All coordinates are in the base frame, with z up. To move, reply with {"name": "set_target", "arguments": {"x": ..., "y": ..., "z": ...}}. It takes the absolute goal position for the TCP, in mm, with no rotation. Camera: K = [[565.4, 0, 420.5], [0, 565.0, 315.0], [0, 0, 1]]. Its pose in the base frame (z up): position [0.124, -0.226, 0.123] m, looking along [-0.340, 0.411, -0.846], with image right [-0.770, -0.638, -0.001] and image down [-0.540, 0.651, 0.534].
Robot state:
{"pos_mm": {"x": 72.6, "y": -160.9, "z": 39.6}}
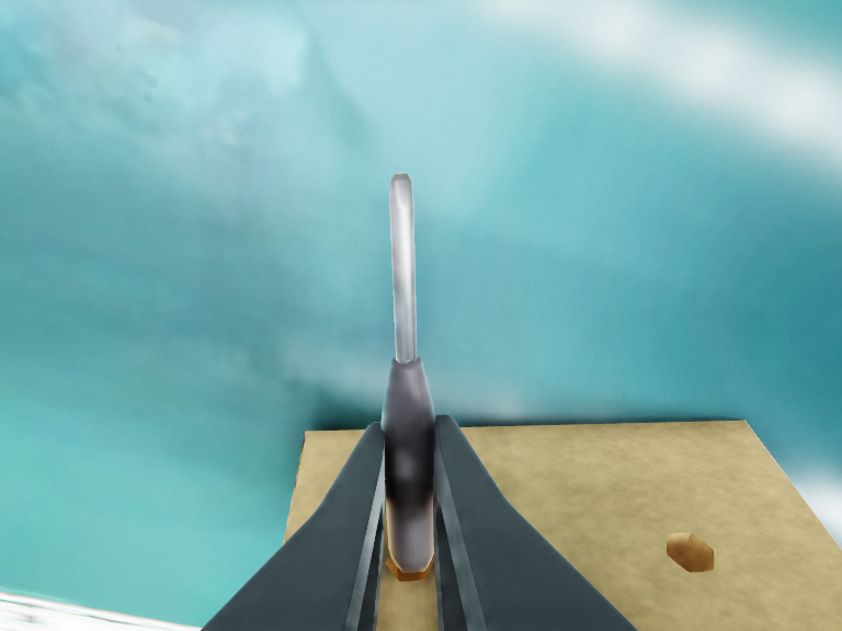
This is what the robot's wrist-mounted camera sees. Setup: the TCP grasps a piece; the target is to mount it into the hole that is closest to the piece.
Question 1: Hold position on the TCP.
{"name": "set_target", "arguments": {"x": 72.6, "y": -160.9, "z": 39.6}}

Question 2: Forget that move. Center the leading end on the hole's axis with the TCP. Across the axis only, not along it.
{"name": "set_target", "arguments": {"x": 73.0, "y": -160.6, "z": 39.5}}
